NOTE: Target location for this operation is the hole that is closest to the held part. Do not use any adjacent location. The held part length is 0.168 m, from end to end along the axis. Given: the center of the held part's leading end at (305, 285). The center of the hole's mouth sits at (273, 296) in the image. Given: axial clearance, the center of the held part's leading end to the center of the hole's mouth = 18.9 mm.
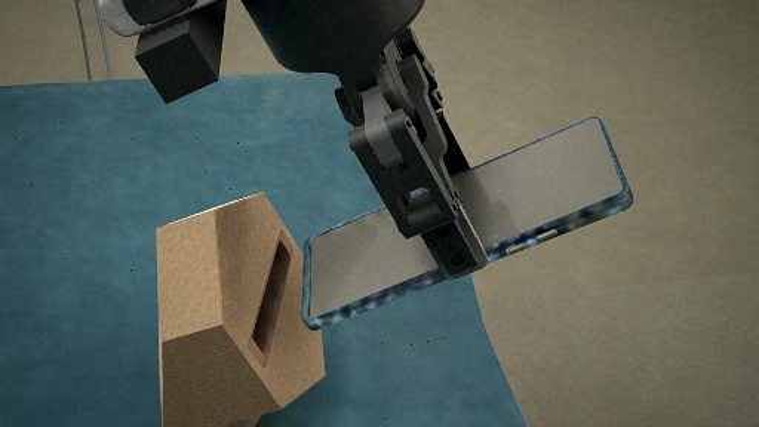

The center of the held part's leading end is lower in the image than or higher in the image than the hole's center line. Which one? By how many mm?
higher, 1 mm
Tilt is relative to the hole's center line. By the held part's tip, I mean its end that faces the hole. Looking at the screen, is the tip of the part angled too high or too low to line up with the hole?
Too low
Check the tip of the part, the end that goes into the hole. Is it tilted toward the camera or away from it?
Toward the camera
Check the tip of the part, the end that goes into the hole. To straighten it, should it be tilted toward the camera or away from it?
Away from it
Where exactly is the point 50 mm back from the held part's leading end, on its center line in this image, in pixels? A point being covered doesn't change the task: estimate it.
(394, 248)
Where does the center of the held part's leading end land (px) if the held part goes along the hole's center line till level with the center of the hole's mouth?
(272, 295)
